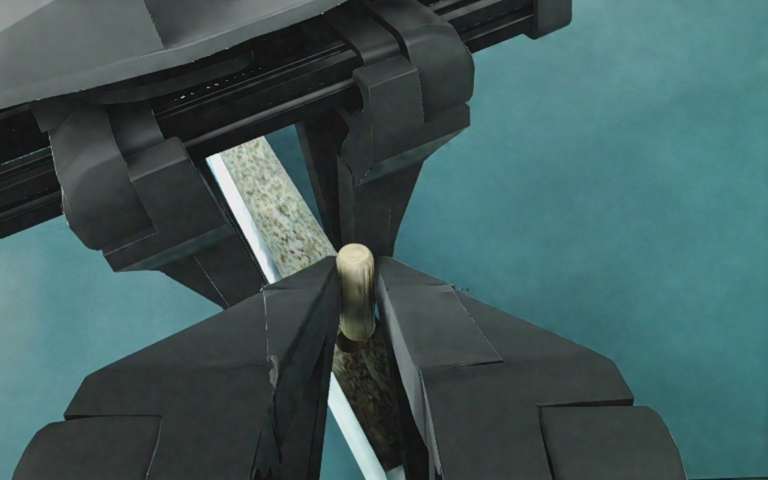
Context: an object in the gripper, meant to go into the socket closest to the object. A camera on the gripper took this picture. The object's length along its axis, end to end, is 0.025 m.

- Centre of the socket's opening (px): [352, 338]
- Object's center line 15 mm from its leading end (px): [356, 285]
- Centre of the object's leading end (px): [358, 332]

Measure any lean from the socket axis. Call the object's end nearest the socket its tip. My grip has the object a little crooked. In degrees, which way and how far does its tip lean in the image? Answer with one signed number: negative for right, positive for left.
9°

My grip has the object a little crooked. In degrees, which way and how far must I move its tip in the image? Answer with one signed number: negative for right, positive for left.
-9°
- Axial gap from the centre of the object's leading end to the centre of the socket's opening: 1.4 mm
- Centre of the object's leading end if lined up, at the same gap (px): [351, 334]

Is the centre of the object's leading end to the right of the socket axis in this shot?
Yes

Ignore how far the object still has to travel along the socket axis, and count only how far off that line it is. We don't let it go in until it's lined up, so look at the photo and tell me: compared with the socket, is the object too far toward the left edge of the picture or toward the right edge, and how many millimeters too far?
Toward the right edge, 1.7 mm
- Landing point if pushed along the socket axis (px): [359, 335]

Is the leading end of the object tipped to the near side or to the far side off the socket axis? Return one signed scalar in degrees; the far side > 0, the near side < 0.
-2

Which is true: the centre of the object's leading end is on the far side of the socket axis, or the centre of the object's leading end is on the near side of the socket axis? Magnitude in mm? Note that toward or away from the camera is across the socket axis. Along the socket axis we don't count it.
0.1 mm to the far side
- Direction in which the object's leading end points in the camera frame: [0.01, 0.77, 0.64]
